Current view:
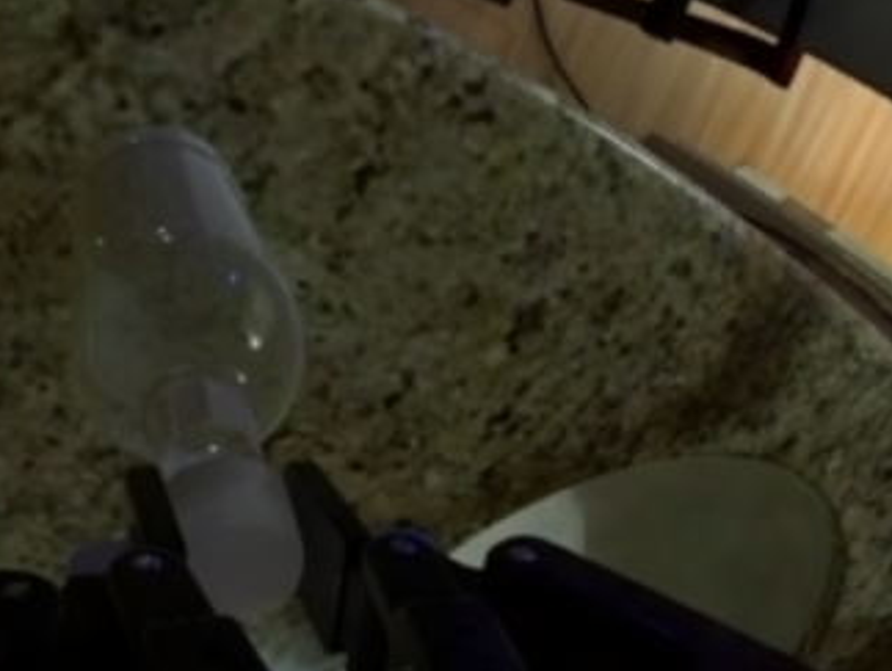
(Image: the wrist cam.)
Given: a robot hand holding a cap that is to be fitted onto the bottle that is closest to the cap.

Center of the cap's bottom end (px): [220, 510]
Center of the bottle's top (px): [211, 463]
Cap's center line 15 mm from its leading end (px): [231, 564]
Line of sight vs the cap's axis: 43 deg
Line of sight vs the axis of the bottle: 38 deg
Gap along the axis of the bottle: 12.9 mm
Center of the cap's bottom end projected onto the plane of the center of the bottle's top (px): [212, 470]
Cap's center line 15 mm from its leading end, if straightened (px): [230, 563]
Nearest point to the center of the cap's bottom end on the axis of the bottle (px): [219, 503]
